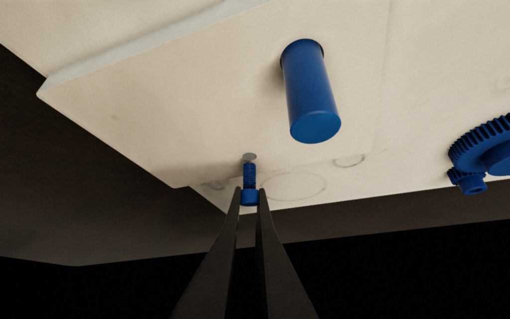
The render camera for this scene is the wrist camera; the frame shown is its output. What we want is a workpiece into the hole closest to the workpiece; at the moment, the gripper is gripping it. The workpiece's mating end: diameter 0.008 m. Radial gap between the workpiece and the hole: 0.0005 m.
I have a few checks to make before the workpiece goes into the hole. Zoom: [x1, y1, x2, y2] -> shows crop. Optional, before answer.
[190, 140, 290, 240]
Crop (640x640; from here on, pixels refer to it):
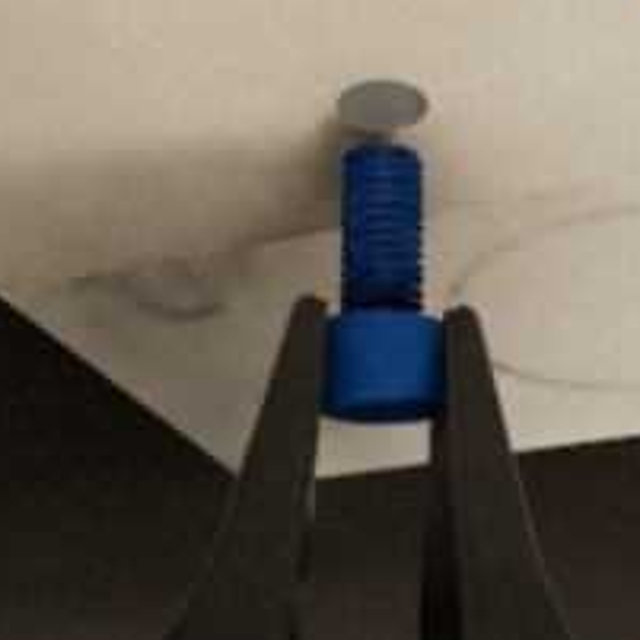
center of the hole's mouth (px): x=382, y=107
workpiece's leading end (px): x=383, y=158
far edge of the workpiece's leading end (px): x=383, y=173
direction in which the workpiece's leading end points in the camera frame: [0.00, -0.92, 0.39]
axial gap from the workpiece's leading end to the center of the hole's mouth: 6.4 mm
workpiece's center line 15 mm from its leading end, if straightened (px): x=382, y=294
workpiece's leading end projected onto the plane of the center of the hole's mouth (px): x=383, y=105

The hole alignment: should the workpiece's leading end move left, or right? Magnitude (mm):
0.1 mm left

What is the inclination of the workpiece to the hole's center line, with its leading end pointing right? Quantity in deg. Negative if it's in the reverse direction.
+0.3

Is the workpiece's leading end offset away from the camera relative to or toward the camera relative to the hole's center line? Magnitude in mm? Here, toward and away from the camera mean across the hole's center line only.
0.3 mm toward

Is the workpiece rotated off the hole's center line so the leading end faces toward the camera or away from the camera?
toward

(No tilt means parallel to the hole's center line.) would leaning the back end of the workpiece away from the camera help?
no
